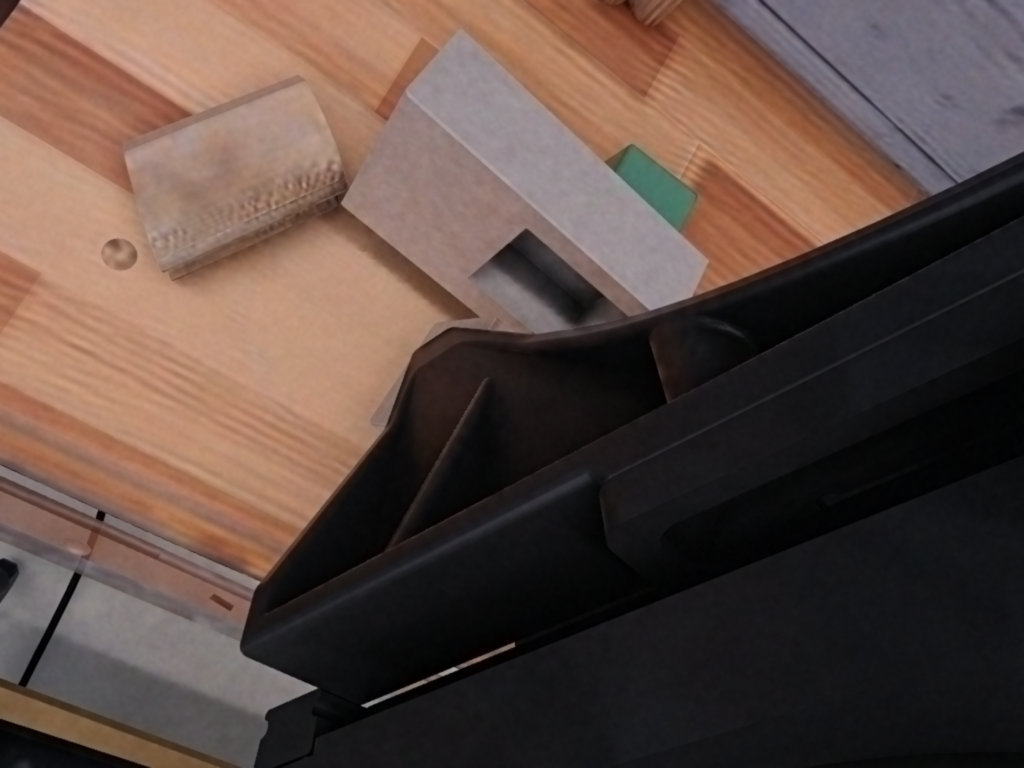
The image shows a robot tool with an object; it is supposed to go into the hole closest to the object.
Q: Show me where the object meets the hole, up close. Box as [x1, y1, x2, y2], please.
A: [360, 180, 690, 510]
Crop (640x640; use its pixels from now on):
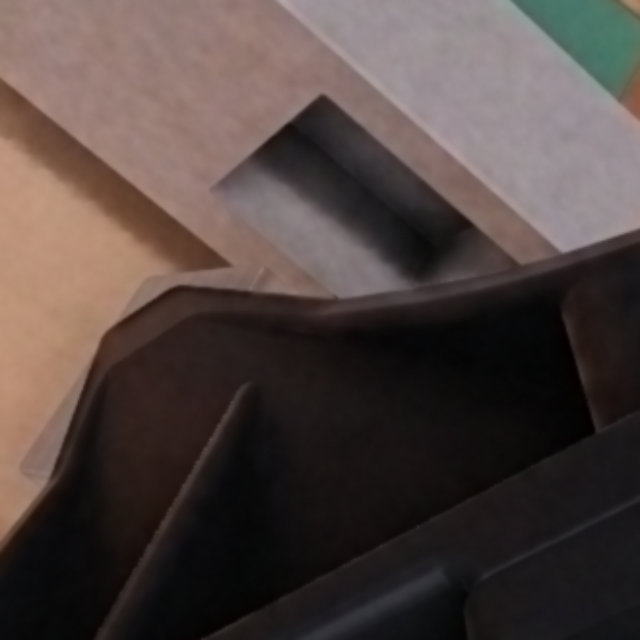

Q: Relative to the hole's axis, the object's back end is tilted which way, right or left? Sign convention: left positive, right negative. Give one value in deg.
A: +1

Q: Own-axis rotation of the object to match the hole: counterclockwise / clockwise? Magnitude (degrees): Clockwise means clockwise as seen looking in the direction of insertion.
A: counterclockwise, 12°

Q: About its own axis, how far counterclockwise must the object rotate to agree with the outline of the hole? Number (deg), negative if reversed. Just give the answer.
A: +12

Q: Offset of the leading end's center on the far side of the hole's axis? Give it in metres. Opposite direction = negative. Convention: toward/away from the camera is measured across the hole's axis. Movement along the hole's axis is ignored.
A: -0.0020

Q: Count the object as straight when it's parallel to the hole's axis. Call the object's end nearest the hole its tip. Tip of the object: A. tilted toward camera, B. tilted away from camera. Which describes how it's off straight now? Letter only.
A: A

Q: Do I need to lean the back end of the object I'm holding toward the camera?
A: Yes.

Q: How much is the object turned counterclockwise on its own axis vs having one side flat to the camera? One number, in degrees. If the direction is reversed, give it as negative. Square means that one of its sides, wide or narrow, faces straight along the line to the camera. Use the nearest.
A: -27

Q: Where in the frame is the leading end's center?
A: [289, 344]

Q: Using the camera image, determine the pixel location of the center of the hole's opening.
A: [357, 227]

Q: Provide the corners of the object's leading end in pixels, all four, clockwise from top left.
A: [145, 274], [268, 260], [444, 419], [306, 410]

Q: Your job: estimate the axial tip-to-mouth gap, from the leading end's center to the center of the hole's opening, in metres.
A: 0.0208 m

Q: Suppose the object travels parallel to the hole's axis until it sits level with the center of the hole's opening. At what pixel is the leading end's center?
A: [364, 221]
